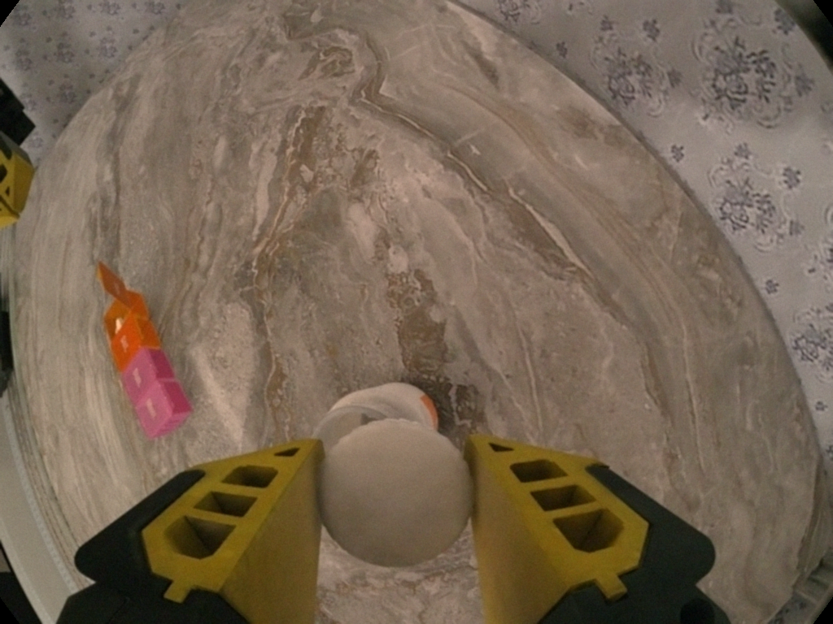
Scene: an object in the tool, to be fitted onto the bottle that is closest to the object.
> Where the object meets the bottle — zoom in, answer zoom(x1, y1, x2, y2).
zoom(270, 294, 600, 624)
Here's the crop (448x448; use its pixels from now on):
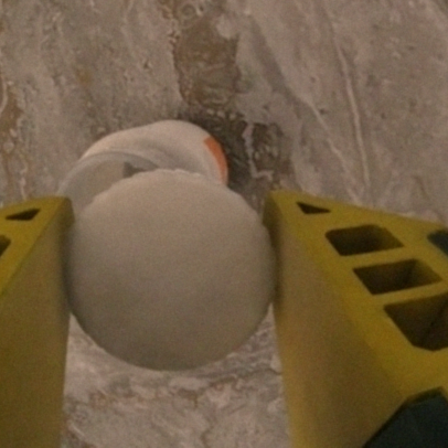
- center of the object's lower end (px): [169, 261]
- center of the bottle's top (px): [118, 221]
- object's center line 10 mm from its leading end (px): [169, 271]
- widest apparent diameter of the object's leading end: 190 px
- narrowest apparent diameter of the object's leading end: 177 px
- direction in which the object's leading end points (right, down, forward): [-0.05, 0.30, 0.95]
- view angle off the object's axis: 11.6 degrees
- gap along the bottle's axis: 12.1 mm
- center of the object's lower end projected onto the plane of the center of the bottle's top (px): [178, 245]
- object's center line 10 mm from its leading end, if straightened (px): [159, 278]
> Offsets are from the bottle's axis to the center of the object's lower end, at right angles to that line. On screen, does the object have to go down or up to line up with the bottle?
Up
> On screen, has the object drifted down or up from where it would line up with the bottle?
Down
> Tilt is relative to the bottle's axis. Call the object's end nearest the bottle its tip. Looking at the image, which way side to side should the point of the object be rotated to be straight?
Right
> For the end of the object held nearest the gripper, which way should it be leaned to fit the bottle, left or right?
left
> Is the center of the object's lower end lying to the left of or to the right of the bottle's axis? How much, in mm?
15.1 mm right
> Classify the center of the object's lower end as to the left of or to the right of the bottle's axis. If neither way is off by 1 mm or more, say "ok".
right
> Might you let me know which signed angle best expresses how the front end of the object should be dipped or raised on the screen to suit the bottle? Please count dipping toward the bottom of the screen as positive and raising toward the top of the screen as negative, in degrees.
-8.6°
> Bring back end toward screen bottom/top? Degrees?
Toward screen bottom, 8.6°
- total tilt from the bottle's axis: 13.6 degrees
